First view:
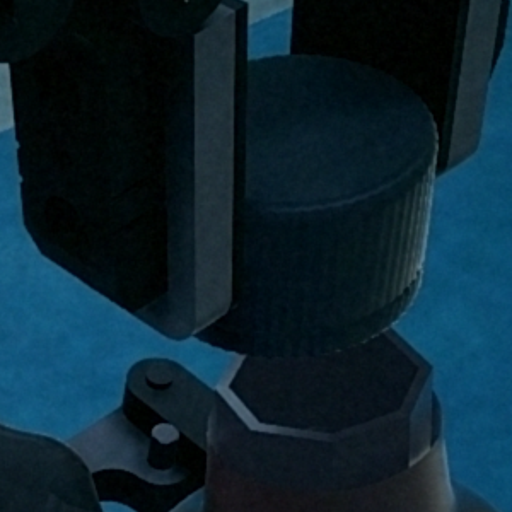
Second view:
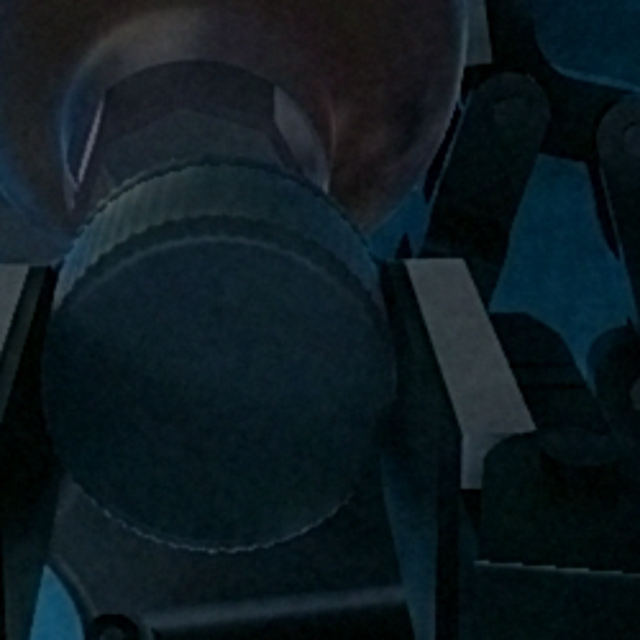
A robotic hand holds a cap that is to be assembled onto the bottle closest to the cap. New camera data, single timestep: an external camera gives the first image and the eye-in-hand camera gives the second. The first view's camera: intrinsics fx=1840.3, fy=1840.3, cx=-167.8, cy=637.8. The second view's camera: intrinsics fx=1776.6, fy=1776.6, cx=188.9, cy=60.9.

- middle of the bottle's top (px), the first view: (322, 377)
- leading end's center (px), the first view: (282, 271)
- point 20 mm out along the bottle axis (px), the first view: (318, 228)
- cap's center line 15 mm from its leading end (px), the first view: (290, 158)
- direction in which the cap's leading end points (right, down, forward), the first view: [0.13, 0.65, 0.75]
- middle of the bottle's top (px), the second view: (194, 209)
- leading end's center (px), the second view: (219, 309)
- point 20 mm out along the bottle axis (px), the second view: (188, 307)
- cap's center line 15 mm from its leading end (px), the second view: (218, 374)
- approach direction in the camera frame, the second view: [0.03, -0.35, 0.94]
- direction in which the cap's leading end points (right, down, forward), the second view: [0.02, -0.22, 0.97]
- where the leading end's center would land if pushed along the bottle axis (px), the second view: (221, 238)
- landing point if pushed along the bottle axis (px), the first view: (286, 377)
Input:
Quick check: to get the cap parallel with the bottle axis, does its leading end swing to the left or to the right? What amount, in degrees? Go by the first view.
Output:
right, 5°
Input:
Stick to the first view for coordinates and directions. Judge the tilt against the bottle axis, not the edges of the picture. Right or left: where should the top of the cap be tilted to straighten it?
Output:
left
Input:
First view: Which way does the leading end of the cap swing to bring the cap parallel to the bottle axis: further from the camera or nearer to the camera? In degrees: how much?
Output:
nearer, 6°
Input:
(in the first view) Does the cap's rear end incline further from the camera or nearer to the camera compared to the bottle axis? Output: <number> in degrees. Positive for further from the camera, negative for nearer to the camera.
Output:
-6
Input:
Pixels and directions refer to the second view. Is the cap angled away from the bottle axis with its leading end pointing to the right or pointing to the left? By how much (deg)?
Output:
0°
